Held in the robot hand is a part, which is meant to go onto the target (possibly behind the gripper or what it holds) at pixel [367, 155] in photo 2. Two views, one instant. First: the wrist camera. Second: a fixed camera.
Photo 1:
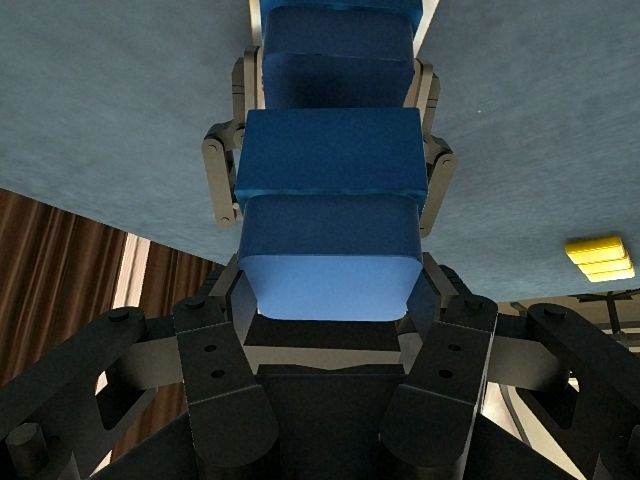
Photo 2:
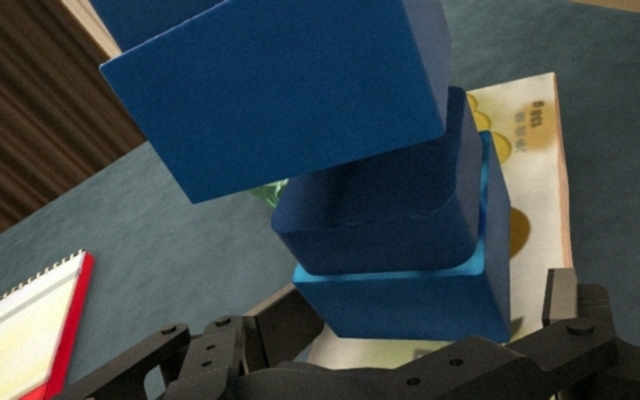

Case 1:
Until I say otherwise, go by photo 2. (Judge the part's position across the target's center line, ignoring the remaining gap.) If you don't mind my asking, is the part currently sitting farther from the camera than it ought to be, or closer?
closer
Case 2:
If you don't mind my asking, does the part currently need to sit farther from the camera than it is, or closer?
farther
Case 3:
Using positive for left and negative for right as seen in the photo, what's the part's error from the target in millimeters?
+3.2 mm
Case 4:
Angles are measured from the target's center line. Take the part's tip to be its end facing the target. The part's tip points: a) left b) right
a
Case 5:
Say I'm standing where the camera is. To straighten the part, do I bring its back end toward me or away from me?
Toward
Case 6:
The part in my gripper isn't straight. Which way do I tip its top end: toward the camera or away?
Toward the camera.
